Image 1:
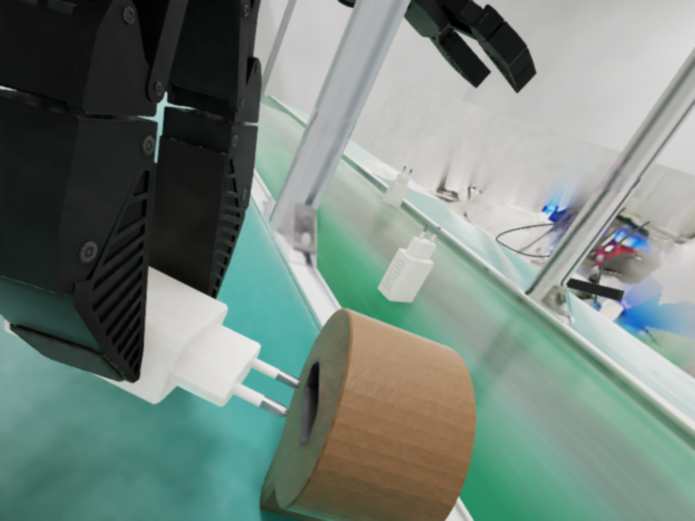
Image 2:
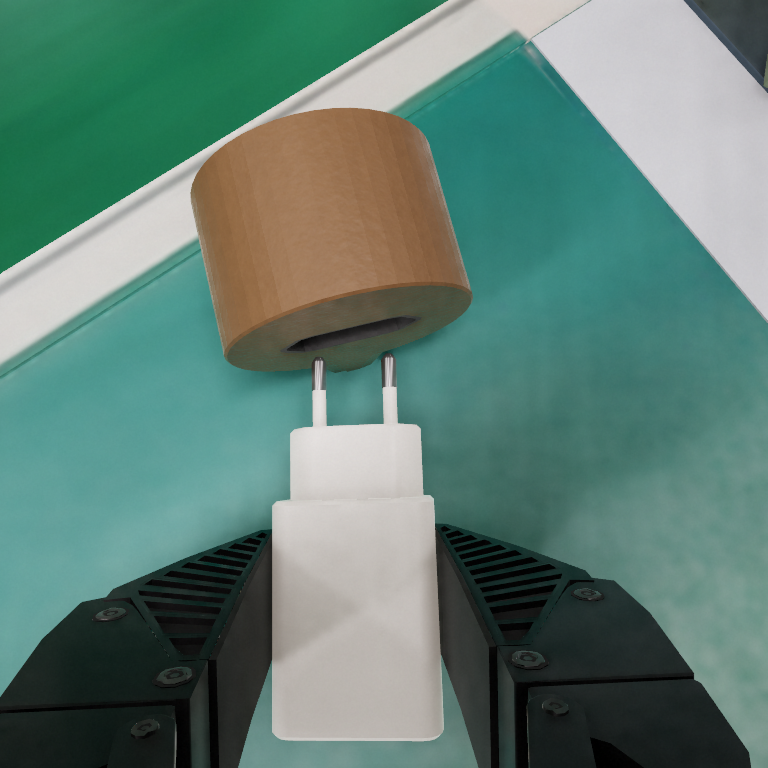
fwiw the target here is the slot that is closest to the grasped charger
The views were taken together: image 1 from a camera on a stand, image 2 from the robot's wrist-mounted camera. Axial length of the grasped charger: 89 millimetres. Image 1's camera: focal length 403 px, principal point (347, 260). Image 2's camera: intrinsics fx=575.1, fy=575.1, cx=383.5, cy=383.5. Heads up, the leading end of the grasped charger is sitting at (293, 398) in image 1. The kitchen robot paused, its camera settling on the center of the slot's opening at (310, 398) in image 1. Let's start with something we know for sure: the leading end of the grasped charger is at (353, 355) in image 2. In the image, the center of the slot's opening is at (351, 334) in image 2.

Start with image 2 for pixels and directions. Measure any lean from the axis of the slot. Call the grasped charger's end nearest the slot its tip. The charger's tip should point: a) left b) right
a
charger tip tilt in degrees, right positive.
12
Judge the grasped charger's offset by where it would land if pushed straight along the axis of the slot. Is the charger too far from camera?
Yes
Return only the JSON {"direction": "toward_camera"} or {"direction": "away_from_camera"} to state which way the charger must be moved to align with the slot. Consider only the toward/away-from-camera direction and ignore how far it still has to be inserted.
{"direction": "toward_camera"}
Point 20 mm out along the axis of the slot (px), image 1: (254, 380)
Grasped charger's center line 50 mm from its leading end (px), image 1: (162, 333)
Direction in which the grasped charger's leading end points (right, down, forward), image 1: [0.90, 0.44, 0.00]
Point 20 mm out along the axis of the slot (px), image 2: (370, 408)
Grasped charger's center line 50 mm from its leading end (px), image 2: (357, 550)
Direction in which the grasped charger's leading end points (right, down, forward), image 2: [-0.03, -0.99, 0.17]
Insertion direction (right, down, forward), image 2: [-0.25, -0.96, 0.15]
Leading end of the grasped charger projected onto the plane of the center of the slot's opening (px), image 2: (349, 338)
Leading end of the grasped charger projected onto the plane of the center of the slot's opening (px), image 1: (307, 403)
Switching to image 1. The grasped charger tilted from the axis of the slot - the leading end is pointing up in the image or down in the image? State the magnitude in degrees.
Down, 8°
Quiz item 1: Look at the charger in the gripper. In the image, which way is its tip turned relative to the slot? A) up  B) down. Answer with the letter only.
B
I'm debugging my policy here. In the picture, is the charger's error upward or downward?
Downward
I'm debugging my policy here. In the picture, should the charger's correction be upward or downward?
Upward
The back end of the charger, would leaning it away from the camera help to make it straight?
No
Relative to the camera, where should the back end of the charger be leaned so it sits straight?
Toward the camera
